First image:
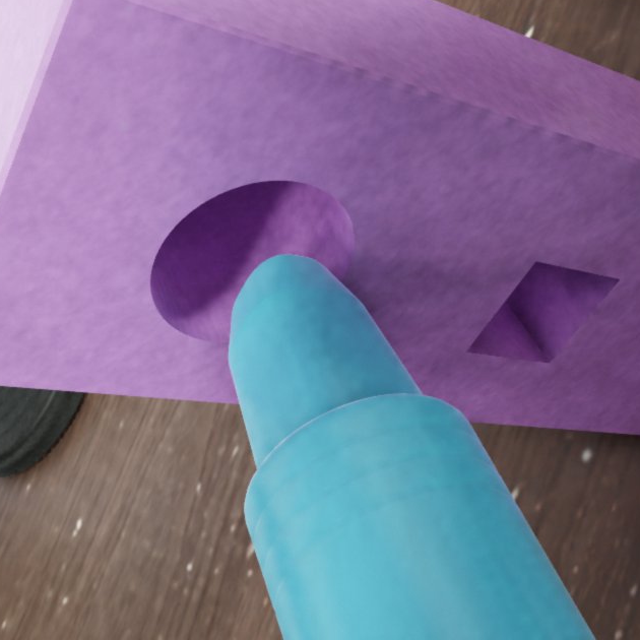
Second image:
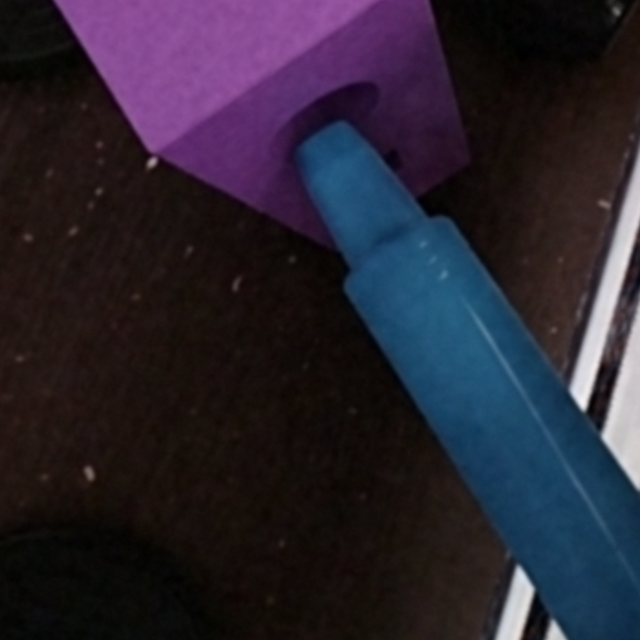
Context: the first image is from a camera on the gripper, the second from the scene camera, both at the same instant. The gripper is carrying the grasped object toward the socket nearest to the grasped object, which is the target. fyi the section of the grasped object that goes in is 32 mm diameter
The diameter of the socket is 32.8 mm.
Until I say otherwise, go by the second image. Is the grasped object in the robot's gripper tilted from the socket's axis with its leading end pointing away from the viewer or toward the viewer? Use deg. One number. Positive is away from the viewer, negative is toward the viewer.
1

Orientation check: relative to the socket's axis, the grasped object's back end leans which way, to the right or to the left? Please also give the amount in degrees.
0°

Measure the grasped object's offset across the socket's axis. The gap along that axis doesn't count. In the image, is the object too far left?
Yes

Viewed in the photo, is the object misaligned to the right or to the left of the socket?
Left

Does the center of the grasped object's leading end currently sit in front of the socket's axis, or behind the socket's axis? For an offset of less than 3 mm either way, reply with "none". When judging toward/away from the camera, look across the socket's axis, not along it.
behind

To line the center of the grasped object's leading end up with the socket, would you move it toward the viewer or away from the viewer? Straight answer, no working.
toward
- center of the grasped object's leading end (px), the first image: (277, 291)
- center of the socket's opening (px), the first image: (255, 266)
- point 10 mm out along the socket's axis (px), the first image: (275, 311)
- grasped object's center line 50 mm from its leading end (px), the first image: (399, 567)
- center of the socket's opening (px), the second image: (325, 123)
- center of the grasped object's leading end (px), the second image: (321, 139)
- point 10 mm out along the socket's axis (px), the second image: (346, 155)
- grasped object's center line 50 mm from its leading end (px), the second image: (427, 299)
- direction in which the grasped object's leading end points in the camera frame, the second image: [-0.55, -0.81, 0.18]
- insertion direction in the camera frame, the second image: [-0.55, -0.82, 0.16]
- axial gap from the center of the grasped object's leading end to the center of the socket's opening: 1.0 mm
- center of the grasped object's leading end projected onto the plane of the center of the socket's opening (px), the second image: (319, 136)
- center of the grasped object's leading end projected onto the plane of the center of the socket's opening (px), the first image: (275, 287)
